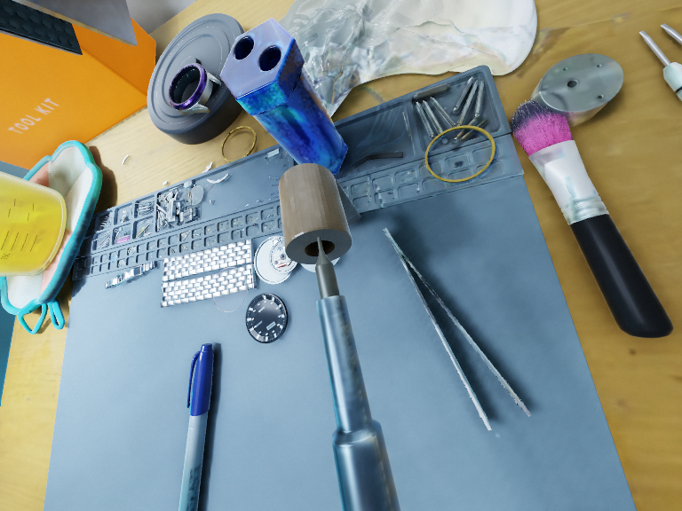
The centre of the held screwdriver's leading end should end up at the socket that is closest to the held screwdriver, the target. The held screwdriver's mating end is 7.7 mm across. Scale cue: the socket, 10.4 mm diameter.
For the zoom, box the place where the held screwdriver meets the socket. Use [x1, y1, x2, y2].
[190, 160, 390, 360]
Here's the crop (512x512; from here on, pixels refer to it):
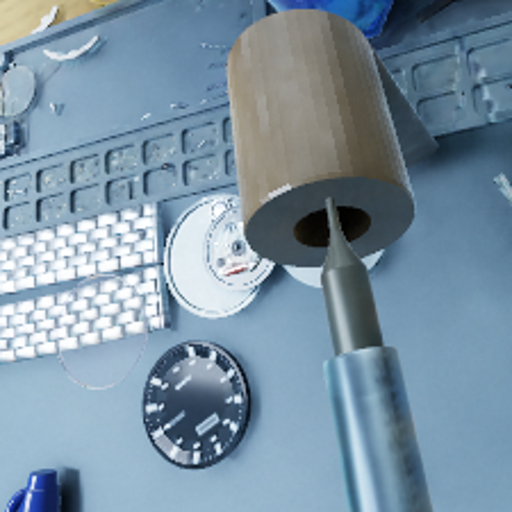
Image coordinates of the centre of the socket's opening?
(332, 228)
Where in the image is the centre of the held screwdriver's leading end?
(329, 199)
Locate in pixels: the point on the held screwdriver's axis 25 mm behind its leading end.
(373, 424)
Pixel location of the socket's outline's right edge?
(371, 220)
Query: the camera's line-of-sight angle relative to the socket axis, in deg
60°
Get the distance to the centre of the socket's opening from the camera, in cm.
7.0 cm
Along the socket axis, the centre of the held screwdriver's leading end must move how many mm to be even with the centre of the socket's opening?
1.7 mm
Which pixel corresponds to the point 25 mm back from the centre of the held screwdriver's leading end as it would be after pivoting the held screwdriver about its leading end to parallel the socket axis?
(373, 421)
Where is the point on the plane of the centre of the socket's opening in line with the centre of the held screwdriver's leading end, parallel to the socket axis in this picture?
(327, 187)
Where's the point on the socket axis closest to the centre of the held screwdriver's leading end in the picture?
(334, 239)
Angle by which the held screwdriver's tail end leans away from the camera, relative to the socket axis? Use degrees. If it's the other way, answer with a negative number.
6
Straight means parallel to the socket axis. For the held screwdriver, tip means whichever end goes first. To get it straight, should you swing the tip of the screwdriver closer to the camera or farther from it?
farther
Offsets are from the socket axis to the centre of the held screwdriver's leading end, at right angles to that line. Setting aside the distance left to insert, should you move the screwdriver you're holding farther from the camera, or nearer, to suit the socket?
Farther
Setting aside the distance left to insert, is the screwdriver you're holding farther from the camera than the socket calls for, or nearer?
Nearer
